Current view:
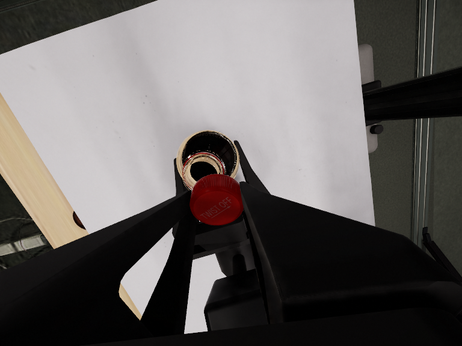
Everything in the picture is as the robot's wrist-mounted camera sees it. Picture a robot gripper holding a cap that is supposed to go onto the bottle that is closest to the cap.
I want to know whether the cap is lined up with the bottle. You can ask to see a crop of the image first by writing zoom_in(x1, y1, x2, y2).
zoom_in(140, 140, 250, 250)
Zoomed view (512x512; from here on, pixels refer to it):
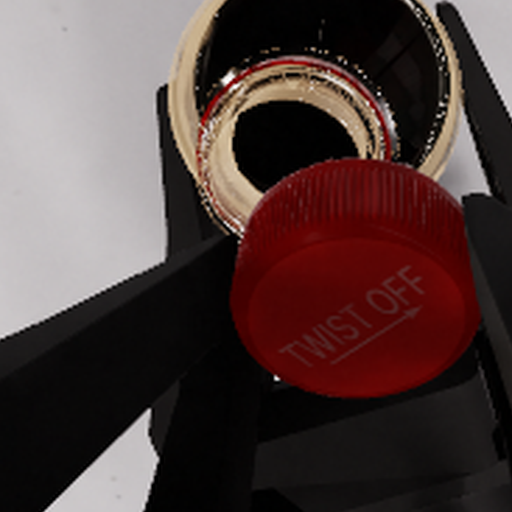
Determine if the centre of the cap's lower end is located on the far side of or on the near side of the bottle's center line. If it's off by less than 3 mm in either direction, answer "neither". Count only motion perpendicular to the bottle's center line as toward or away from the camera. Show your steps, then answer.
Leading end at (359, 251), bottle at (286, 176)
Gap along the axis ≈ 11.8 mm
Pushed straight on, it lands at (361, 220)
Its miss has a component of 28.1 px to the far side
Scale that way ≈ 6.69 px/mm
Offset = 28.1 / 6.69 = 4.2 mm
Final answer: far side
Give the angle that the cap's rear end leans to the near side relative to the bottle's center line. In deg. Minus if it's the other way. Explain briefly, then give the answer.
If it were straight, the cap would be seen about 22° from end-on
It's seen about 41° from end-on
Its rear end leans 41 - 22 = 19° to the far side, so its leading end points to the near side
Final answer: -19
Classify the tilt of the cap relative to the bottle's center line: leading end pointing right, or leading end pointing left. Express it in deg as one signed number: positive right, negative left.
-4
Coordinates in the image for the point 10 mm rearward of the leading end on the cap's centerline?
(358, 306)
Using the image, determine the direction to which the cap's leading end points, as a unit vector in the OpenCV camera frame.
[-0.05, -0.55, 0.83]
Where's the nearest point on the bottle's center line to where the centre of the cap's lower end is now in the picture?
(275, 202)
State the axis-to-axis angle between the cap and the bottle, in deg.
19
